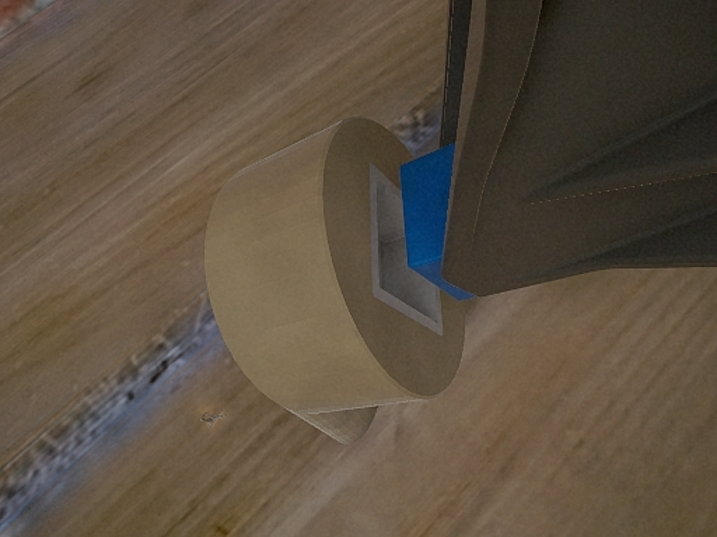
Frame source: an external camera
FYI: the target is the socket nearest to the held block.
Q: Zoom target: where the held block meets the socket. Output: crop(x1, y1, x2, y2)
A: crop(240, 70, 550, 380)
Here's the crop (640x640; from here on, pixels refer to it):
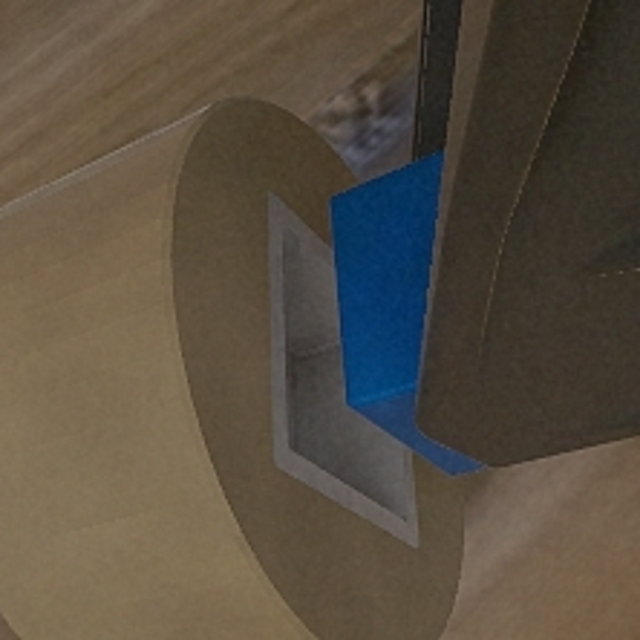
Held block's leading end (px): (390,342)
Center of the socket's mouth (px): (347,377)
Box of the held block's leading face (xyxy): [326, 195, 449, 479]
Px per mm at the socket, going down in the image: 8.5
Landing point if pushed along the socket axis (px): (332,360)
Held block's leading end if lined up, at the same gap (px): (404,360)

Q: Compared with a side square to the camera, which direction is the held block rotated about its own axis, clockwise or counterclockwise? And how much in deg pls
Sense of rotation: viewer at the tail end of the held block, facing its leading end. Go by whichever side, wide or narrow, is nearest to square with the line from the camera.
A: Clockwise, 30°
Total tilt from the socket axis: 1°
